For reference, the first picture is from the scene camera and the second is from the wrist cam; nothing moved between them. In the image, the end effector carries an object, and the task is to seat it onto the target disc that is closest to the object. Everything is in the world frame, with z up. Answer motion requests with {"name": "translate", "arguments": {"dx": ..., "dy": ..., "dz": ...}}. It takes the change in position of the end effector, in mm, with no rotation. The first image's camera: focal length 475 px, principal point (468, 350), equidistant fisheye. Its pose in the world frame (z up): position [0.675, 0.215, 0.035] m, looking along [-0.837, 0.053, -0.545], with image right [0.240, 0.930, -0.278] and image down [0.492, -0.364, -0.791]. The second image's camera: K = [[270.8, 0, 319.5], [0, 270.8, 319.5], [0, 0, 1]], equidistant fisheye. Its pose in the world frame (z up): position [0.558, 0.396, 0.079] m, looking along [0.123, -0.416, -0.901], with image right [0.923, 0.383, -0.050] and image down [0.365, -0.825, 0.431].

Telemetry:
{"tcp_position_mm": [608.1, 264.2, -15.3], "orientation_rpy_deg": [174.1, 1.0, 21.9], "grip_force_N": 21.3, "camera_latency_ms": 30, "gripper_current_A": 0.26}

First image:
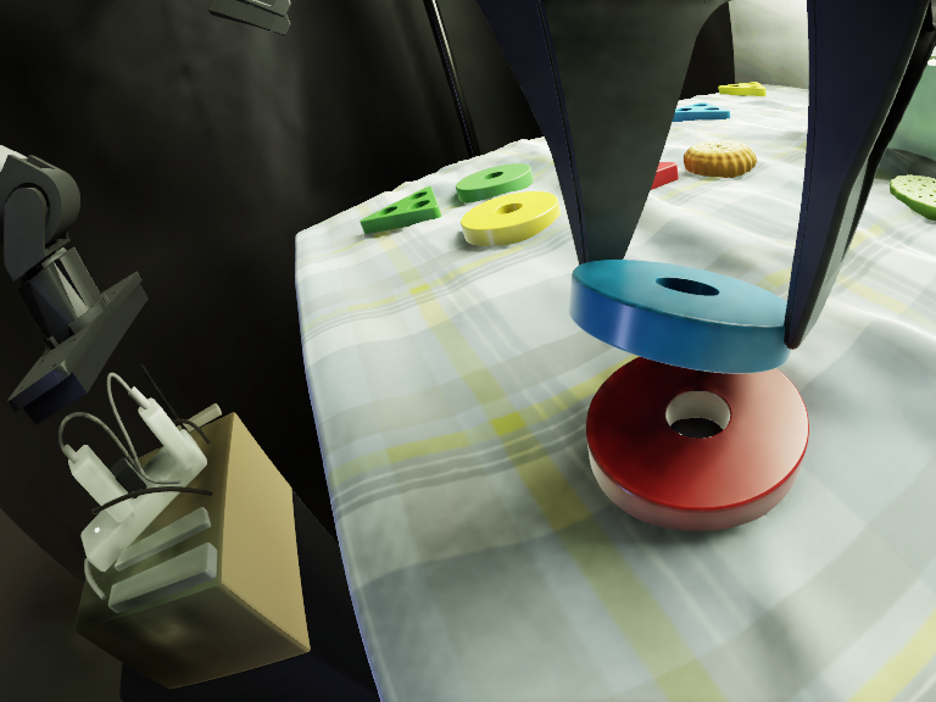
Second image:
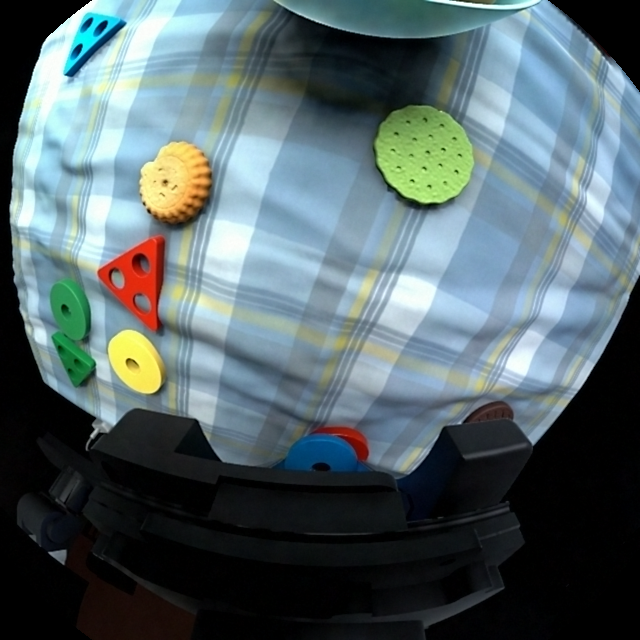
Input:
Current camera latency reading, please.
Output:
30 ms
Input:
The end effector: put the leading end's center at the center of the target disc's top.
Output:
{"name": "translate", "arguments": {"dx": 11.3, "dy": -3.5, "dz": -12.5}}
